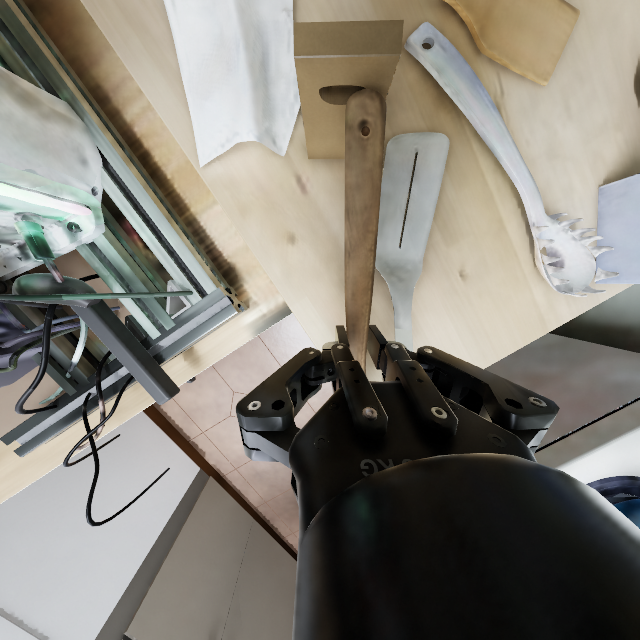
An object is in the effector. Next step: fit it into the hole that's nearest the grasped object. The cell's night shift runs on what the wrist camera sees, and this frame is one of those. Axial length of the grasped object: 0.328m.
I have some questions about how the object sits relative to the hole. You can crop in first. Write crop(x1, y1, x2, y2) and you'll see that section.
crop(270, 0, 510, 240)
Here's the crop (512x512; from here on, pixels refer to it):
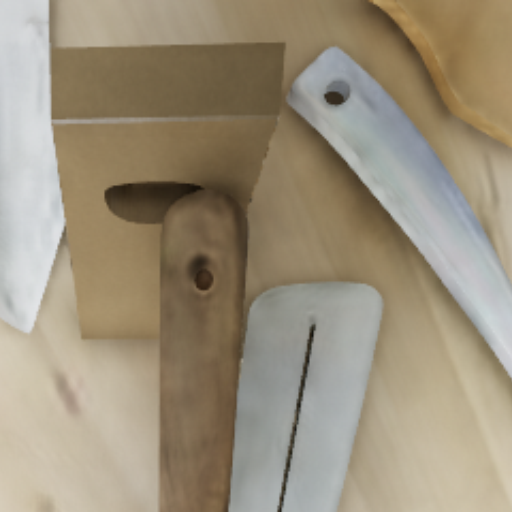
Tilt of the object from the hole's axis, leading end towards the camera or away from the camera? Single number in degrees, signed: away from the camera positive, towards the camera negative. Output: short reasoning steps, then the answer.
If it were straight, the object would be seen about 52° from end-on
It's seen about 52° from end-on
Its rear end leans 52 - 52 = 0°
Answer: 0
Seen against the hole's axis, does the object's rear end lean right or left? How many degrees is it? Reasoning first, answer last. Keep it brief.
Leading end at (204, 204)
50 mm back along its center line: (197, 379)
If it were straight, that would be at (196, 380)
The difference has a component of 0.9 px right
At about 2.97 px/mm, that's 0.9 / 2.97 = 0.3 mm
Its rear end leans asin(0.3 / 50) = 0° that way
Answer: 0°
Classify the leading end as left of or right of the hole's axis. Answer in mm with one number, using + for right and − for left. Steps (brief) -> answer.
Leading end at (204, 204), hole at (153, 203)
Gap along the axis ≈ 2.2 mm
Pushed straight in, it lands at (204, 196)
Its miss has a component of 51.4 px right
Scale that way ≈ 3.16 px/mm
Offset = 51.4 / 3.16 = 16.3 mm
Answer: 16.3
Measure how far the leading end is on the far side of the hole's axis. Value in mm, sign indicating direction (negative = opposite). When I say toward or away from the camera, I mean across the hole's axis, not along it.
-0.4
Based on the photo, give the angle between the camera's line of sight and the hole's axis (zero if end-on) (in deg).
52°
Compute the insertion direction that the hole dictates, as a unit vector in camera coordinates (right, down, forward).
[0.01, -0.98, -0.19]
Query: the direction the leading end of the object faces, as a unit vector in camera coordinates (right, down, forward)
[0.00, -0.98, -0.18]
